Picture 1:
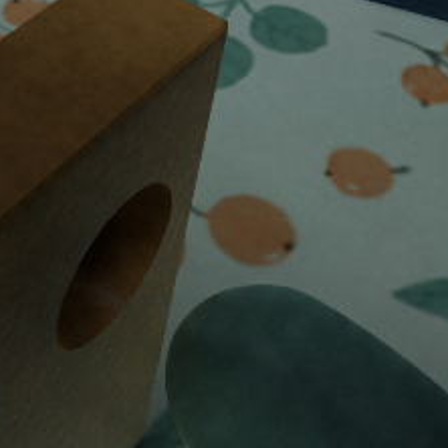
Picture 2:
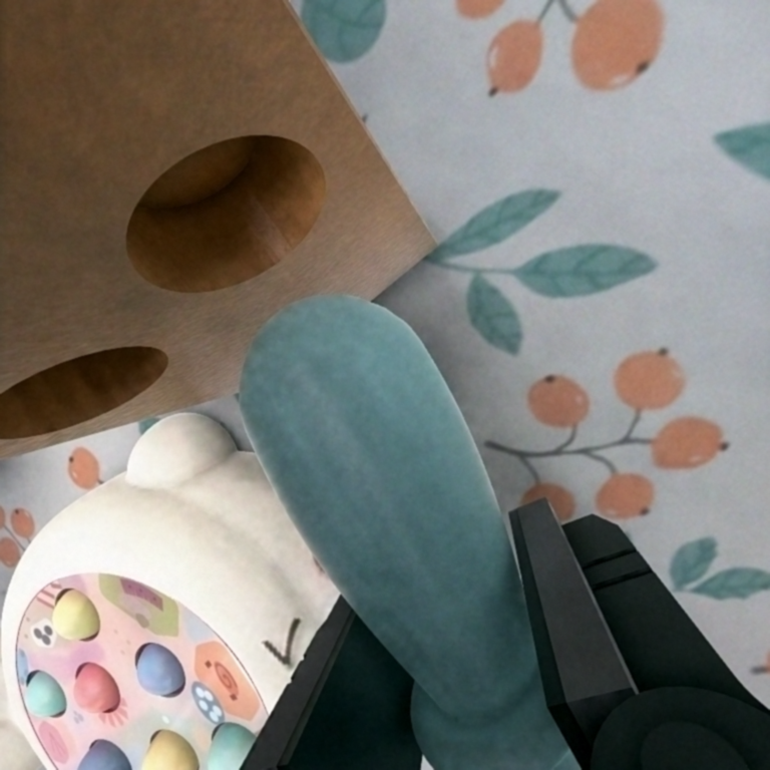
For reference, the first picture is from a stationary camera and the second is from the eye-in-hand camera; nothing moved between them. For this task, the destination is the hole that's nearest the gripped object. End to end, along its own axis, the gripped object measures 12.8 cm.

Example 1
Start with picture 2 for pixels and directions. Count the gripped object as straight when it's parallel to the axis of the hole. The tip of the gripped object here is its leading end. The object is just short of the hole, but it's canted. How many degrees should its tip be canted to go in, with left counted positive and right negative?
+7°
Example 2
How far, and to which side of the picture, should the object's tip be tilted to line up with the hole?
7° to the left
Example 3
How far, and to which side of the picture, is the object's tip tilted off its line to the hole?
7° to the right
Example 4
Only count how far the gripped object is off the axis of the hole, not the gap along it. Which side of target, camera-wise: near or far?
Far.
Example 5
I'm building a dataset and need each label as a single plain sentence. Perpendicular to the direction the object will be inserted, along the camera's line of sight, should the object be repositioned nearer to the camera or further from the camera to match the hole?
It should be repositioned nearer to the camera.
